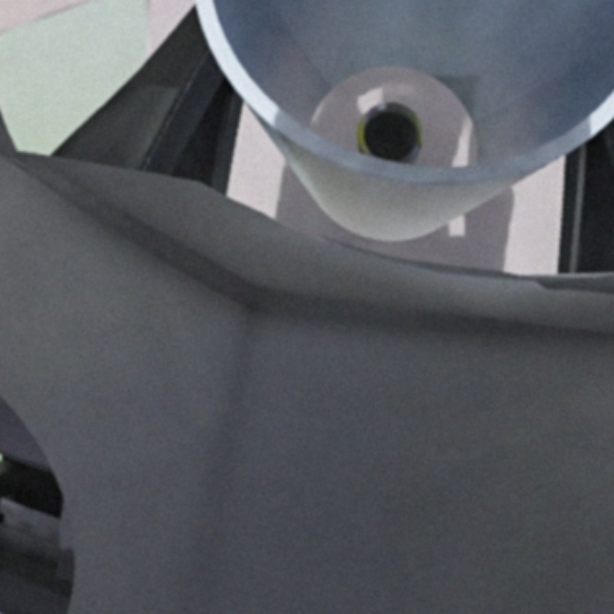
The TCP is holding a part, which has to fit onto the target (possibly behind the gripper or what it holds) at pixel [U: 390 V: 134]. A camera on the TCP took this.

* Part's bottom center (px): (391, 148)
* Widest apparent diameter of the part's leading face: 183 px
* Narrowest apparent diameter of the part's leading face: 178 px
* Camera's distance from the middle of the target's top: 21.1 cm
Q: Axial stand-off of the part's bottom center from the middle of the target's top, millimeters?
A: Hard to tell when looking along the axis: roughly 1 to 23 mm. A look from the side would help.
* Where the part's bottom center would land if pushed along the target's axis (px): (391, 153)
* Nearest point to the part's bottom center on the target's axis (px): (391, 128)
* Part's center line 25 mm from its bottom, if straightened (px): (394, 131)
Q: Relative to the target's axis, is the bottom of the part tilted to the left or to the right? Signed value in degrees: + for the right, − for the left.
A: -1
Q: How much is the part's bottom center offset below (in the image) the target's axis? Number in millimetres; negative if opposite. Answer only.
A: +6.8
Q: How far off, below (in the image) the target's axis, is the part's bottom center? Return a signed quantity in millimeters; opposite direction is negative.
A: +6.8
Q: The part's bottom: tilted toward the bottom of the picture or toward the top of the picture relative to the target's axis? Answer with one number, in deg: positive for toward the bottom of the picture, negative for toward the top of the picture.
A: 0
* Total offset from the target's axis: 6.8 mm
